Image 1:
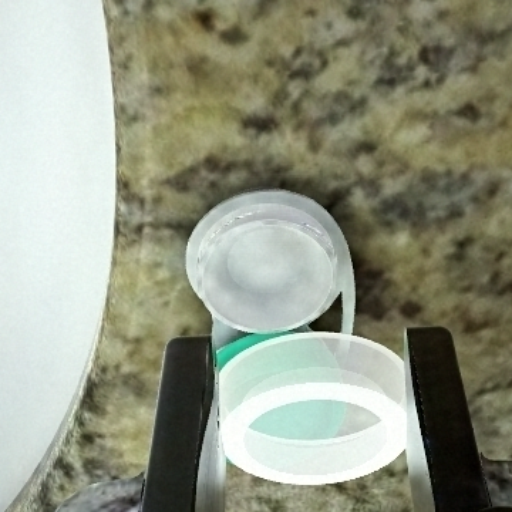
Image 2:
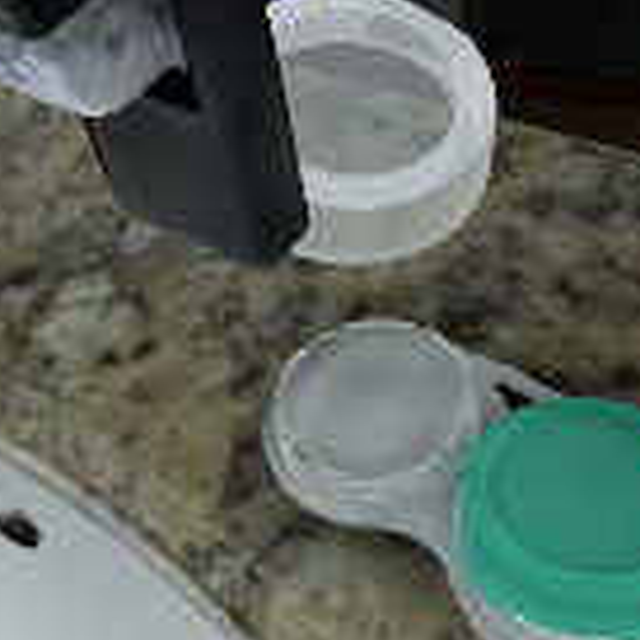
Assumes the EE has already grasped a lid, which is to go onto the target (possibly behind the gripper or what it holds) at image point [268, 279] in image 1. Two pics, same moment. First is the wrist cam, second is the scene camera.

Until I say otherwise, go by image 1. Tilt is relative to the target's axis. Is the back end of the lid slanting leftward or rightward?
It slants leftward.
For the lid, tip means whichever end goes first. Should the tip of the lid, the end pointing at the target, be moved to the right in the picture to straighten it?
No
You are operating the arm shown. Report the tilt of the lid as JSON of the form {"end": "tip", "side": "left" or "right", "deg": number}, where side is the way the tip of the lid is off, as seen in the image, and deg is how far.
{"end": "tip", "side": "right", "deg": 4}
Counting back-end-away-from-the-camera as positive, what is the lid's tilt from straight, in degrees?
14 degrees
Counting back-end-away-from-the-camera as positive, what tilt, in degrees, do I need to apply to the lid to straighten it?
-14 degrees
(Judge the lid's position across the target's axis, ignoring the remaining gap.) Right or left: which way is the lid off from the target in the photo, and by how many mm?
Right, 6 mm
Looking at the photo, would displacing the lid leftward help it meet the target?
Yes
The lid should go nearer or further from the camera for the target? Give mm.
Further, 4 mm.
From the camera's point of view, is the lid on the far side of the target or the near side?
The near side
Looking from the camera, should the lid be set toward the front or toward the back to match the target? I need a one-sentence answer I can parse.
It should be set toward the back.
